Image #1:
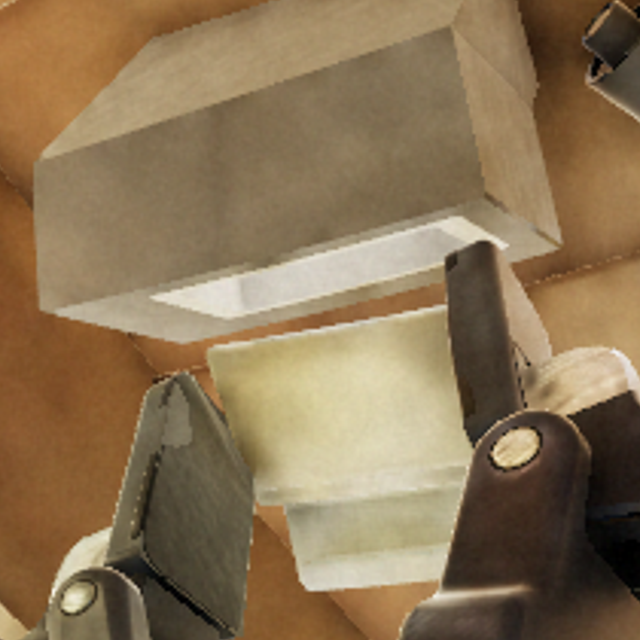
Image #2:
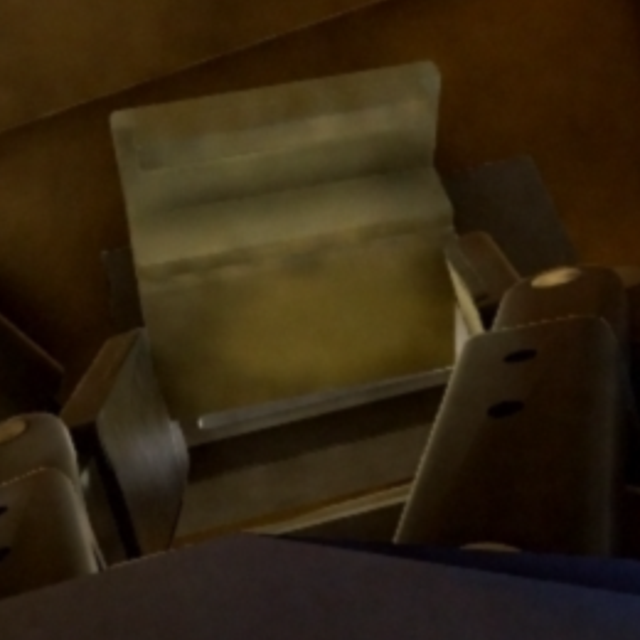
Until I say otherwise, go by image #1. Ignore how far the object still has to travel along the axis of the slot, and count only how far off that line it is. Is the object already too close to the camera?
Yes

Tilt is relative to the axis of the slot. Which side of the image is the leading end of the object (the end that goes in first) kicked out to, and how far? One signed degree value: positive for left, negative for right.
2°

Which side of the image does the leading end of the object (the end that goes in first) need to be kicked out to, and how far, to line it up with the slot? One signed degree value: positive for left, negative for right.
-2°

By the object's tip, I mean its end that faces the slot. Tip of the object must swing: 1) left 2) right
2

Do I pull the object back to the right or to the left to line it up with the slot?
left

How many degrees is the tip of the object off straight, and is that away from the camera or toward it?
13°, toward the camera

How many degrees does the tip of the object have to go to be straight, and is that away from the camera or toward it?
13°, away from the camera
